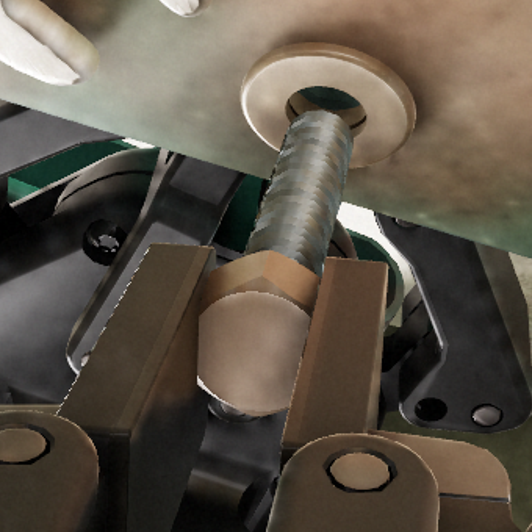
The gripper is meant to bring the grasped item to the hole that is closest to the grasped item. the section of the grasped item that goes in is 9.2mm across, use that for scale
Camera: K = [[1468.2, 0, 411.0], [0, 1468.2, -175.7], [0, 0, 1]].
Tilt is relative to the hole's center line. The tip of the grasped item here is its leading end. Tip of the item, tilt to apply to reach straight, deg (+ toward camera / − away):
22°
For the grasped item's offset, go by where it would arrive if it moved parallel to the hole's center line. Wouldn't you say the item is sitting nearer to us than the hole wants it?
Yes
